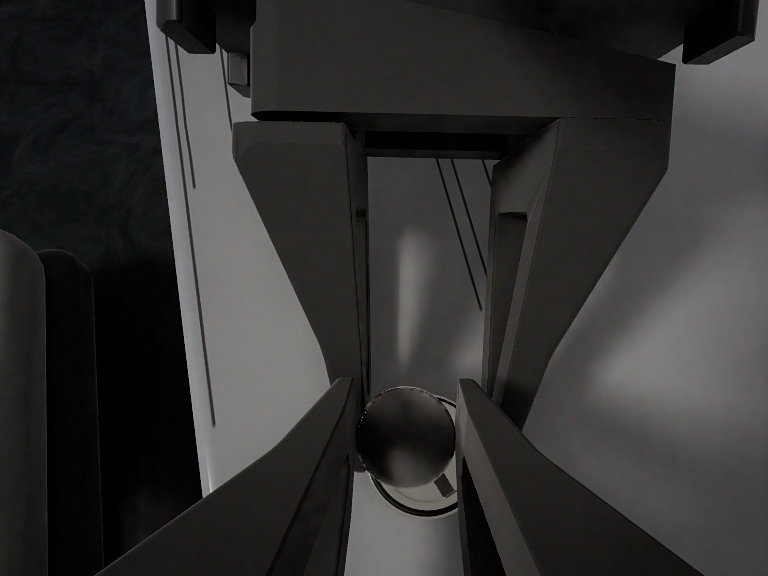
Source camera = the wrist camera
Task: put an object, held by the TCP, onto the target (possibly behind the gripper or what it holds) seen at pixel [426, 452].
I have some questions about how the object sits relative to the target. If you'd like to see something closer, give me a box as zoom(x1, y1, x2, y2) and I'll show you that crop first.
zoom(270, 280, 510, 520)
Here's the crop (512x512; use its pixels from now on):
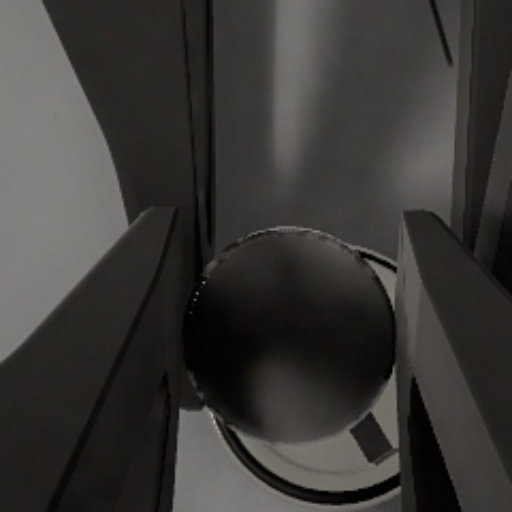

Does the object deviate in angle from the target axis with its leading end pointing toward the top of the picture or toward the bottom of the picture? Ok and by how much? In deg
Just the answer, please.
16° up

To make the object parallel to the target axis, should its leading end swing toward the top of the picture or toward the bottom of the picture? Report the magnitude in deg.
16° down

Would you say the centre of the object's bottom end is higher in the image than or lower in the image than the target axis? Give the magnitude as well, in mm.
2 mm higher

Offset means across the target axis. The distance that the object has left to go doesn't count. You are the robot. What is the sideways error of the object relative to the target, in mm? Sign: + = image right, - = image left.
-5 mm

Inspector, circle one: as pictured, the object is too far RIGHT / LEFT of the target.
Left
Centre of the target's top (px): (334, 368)
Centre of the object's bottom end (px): (289, 332)
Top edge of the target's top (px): (331, 251)
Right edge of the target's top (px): (450, 368)
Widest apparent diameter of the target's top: 241 px
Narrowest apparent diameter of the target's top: 230 px
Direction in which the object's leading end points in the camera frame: [0.03, 0.07, 1.00]
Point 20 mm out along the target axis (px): (346, 353)
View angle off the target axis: 5°
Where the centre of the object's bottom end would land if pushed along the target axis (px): (284, 349)
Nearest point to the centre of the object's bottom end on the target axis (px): (346, 353)
